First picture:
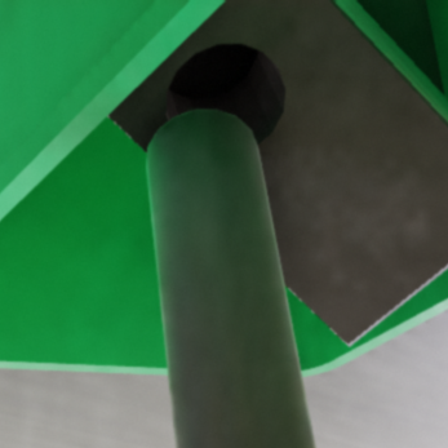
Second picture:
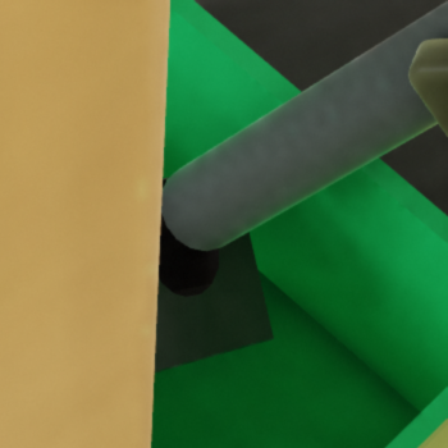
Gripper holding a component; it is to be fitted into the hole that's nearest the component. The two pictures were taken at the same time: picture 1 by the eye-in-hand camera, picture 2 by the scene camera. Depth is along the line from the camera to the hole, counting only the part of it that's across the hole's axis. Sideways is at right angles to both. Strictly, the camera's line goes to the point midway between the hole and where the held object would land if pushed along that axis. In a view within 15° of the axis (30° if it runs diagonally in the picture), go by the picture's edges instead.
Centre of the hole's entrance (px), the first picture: [225, 101]
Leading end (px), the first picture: [200, 149]
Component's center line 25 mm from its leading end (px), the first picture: [217, 261]
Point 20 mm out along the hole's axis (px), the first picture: [246, 153]
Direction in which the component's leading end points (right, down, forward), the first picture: [0.04, -0.71, 0.70]
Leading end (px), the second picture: [195, 211]
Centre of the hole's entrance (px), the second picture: [184, 249]
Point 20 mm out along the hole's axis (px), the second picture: [259, 233]
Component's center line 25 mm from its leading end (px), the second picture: [266, 168]
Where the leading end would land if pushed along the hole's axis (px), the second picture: [173, 216]
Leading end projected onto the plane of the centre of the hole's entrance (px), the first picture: [195, 134]
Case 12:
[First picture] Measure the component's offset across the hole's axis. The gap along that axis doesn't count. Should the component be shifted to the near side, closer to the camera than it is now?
Yes
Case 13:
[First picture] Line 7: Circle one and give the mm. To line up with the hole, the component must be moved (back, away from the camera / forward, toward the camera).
Forward, toward the camera, 3.2 mm
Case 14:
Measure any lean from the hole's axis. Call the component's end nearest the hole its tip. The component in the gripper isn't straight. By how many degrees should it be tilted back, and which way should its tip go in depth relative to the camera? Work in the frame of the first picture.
13°, tip away from the camera
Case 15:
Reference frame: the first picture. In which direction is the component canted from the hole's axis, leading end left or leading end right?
Right
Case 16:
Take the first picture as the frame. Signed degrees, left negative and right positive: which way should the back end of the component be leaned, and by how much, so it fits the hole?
+6°
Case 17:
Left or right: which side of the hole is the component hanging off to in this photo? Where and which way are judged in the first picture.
left
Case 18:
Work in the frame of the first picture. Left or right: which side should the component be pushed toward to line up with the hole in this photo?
right
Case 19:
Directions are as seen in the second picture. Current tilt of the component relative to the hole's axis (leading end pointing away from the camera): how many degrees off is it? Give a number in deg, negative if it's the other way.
+9
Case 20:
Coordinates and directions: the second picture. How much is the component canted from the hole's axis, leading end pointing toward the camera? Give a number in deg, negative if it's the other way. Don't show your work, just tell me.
-9
